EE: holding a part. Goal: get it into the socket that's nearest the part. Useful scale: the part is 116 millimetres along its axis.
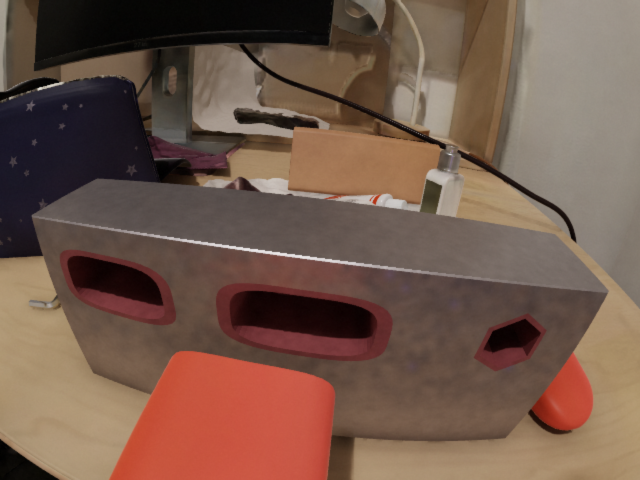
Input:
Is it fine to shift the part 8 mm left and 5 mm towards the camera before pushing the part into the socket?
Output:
Not yet. That move goes the wrong way. Shift the part 8 mm right and 5 mm towards the camera. Then slide it straight in.
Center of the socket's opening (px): [301, 325]
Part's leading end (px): [250, 386]
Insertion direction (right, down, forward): [0.11, -0.46, 0.88]
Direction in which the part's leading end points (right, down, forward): [0.10, -0.47, 0.87]
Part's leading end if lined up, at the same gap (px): [287, 384]
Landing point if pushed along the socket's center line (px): [269, 329]
